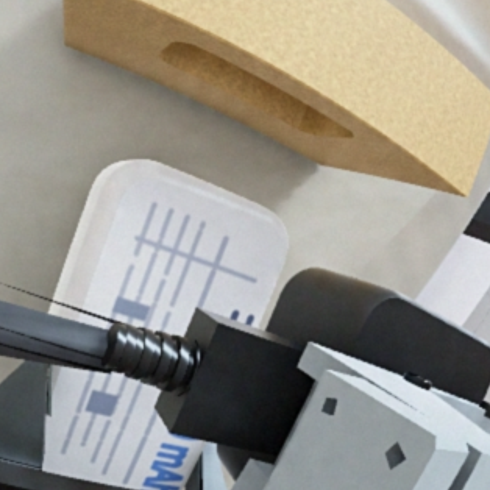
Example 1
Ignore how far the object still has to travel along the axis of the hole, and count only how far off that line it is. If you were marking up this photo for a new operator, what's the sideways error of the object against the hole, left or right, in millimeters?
Left, 4 mm

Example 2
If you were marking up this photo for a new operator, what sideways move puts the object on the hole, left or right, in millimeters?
Right, 4 mm

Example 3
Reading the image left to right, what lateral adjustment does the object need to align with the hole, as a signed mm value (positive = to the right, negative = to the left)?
+4 mm

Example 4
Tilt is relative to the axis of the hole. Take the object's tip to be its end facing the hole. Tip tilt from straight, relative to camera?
5° away from the camera.

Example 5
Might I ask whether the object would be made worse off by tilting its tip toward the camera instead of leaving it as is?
No

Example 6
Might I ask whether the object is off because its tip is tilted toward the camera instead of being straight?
No

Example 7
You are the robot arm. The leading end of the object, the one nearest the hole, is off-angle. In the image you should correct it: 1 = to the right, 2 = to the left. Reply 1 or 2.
1

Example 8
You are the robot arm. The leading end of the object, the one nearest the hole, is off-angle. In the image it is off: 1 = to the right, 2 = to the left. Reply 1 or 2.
2

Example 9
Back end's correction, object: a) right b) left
b
